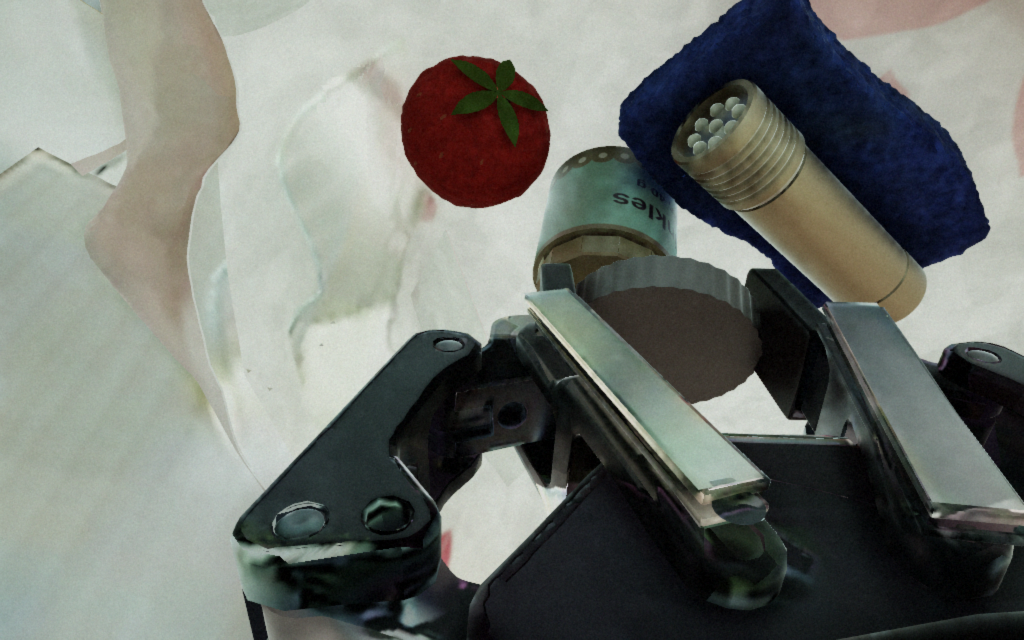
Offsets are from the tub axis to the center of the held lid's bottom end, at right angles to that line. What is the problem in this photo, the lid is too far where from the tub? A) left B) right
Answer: B

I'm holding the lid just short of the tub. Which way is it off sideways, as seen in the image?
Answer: Right.

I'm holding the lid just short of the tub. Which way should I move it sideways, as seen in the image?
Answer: Left.

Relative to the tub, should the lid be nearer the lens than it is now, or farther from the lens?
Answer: Farther

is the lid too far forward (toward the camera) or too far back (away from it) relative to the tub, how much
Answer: too far forward, 27 mm

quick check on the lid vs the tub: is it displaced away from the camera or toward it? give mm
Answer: toward the camera, 27 mm
